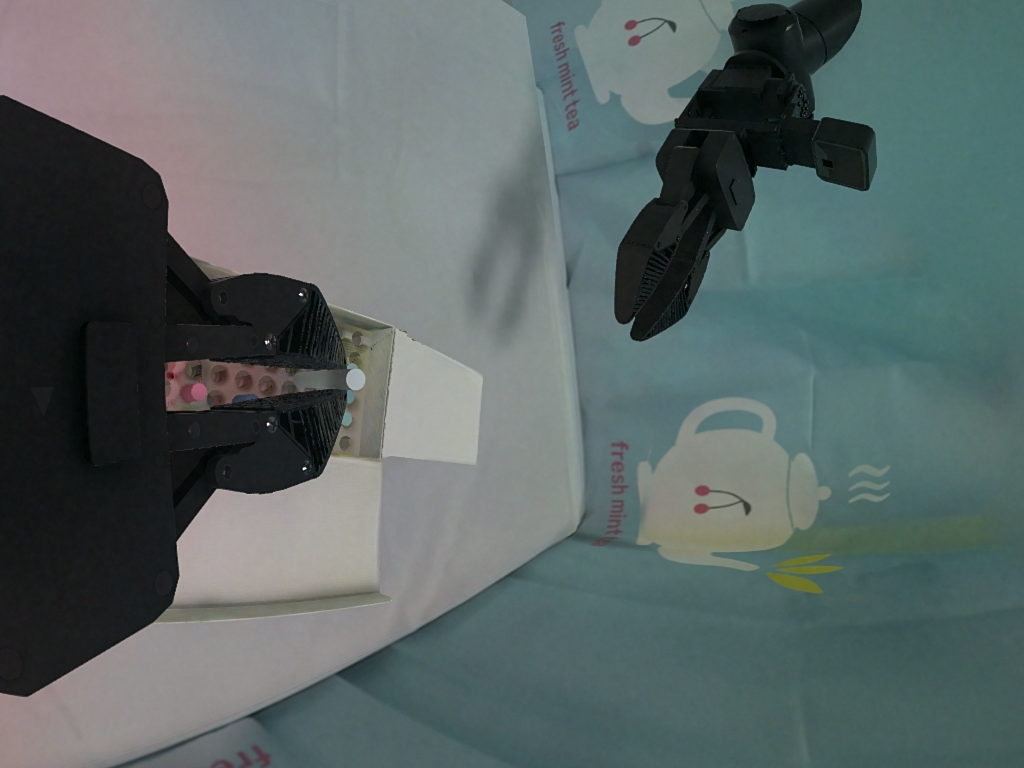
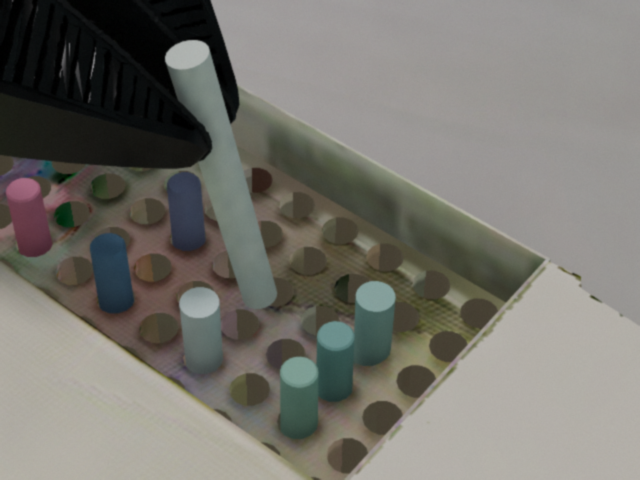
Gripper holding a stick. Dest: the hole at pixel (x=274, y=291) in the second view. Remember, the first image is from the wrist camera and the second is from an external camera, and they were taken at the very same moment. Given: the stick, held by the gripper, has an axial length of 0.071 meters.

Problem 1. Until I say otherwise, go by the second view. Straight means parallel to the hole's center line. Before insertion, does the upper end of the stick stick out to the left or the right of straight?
left
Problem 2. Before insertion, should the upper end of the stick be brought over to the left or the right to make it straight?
right
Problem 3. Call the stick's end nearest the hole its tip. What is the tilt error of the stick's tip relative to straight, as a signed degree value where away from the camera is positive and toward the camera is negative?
-2°
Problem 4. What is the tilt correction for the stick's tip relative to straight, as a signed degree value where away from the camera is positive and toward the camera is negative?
+2°
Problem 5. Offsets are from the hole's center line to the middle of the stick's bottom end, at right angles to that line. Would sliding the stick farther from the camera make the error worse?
No
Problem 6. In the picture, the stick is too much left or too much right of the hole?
Too much left
